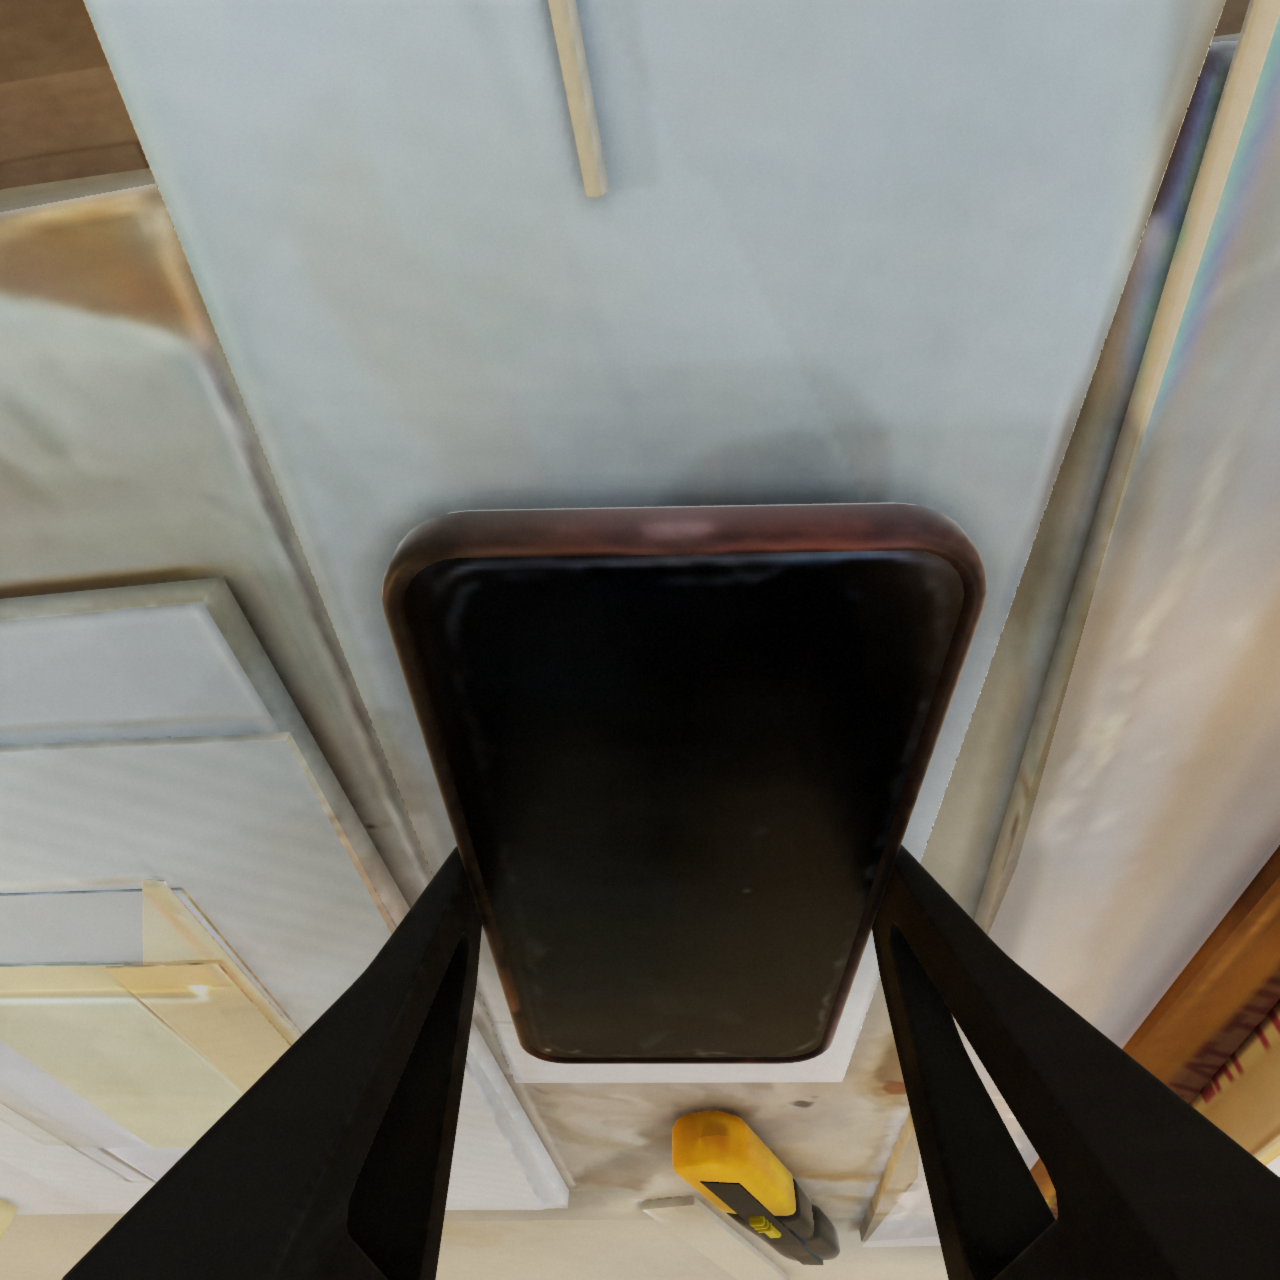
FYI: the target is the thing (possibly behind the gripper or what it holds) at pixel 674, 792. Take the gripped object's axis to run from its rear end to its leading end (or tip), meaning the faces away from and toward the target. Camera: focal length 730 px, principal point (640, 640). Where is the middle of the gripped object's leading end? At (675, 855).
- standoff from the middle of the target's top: 10.1 mm
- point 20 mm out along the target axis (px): (676, 884)
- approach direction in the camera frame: [0.02, -0.63, 0.78]
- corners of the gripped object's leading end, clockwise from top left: (383, 506), (981, 495), (818, 1025), (530, 1026)
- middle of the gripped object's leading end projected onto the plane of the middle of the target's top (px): (675, 811)
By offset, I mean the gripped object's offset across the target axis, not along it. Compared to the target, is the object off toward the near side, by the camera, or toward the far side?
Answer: Toward the far side, 5.8 mm.
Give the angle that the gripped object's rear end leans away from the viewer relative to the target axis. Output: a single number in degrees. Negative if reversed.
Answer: +1.2
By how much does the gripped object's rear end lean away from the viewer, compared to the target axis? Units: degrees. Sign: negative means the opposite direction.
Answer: +1.2
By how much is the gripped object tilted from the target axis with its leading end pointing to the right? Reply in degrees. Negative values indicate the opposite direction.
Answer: -0.7
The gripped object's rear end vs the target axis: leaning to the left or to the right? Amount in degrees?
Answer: right, 0.7 degrees
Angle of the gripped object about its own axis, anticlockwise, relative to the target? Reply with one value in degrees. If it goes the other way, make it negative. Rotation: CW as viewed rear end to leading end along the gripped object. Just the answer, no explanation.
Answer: -1.7
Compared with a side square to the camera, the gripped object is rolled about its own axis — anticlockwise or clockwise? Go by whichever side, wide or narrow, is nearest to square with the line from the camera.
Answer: clockwise
